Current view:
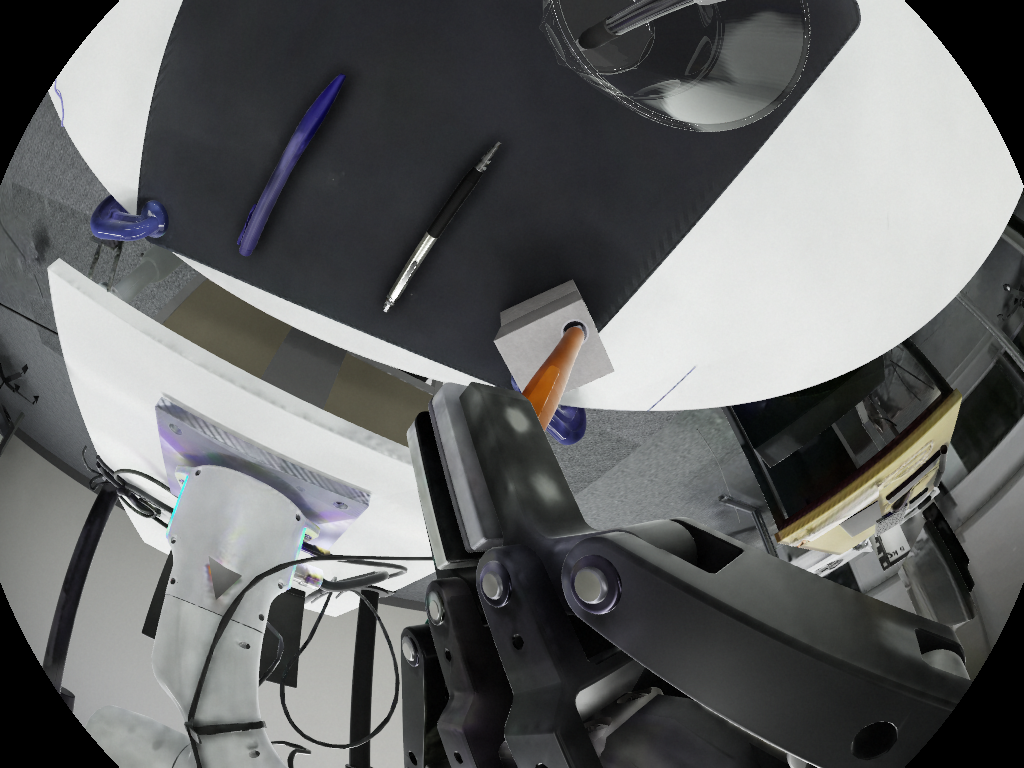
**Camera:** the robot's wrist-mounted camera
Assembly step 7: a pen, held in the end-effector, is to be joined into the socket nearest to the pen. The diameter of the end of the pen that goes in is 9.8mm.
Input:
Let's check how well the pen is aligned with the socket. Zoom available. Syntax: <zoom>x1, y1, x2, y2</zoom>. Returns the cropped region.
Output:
<zoom>530, 270, 630, 370</zoom>
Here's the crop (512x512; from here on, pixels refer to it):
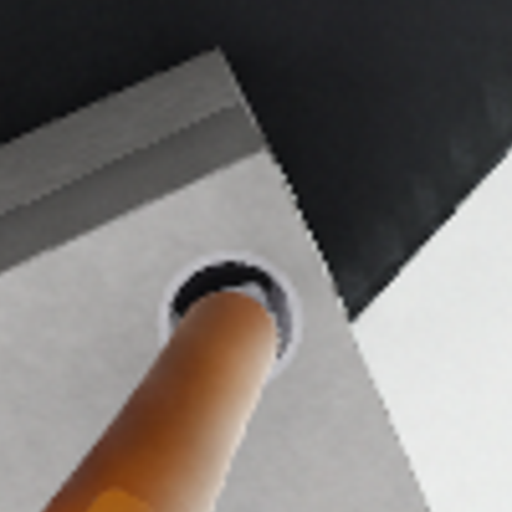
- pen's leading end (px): (252, 294)
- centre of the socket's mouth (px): (230, 322)
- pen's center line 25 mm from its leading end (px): (218, 357)
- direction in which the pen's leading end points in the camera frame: [0.30, -0.38, 0.88]
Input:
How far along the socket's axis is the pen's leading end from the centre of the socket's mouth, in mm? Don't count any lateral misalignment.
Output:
Hard to tell when looking along the axis: roughly 0 to 8 mm. A side view would help.
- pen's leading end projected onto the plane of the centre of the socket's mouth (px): (251, 290)
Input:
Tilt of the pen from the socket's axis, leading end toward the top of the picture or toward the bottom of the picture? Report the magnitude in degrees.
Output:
up, 1°
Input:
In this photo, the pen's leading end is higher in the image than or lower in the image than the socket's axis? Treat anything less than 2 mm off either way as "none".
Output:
higher
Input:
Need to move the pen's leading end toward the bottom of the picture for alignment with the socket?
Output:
yes
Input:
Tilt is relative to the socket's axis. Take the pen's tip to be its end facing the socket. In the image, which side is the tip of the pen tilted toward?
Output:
Right
